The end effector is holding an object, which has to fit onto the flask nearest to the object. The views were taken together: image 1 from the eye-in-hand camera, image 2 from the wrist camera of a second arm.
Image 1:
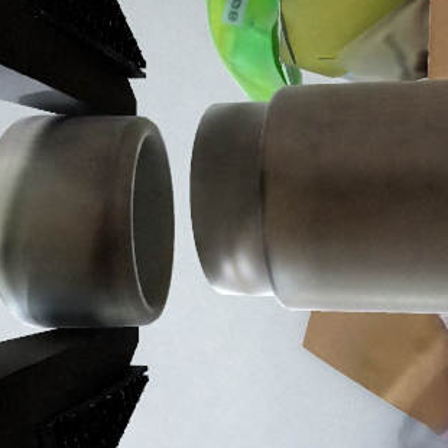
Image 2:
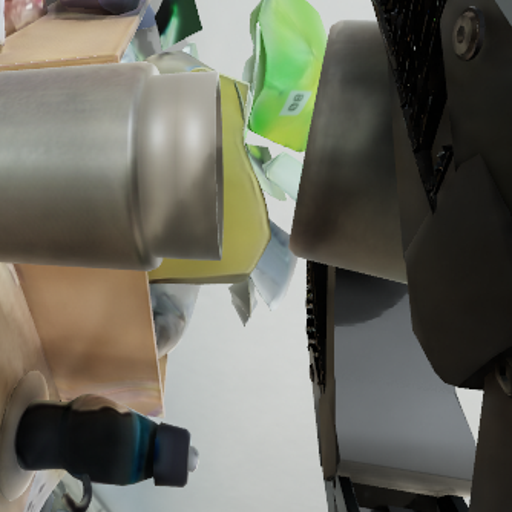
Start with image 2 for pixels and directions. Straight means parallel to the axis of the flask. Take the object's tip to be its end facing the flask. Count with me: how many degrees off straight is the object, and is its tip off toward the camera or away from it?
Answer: 8 degrees, away from the camera.

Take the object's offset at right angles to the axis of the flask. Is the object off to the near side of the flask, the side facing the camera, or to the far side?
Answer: near

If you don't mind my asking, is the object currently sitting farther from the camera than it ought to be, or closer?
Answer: closer

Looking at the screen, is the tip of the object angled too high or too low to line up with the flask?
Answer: Too high

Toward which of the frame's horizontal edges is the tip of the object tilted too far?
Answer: Toward the top edge

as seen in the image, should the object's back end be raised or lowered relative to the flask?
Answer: it should be raised.

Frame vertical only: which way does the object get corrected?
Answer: Toward the bottom

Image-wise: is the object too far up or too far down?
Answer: Too far up
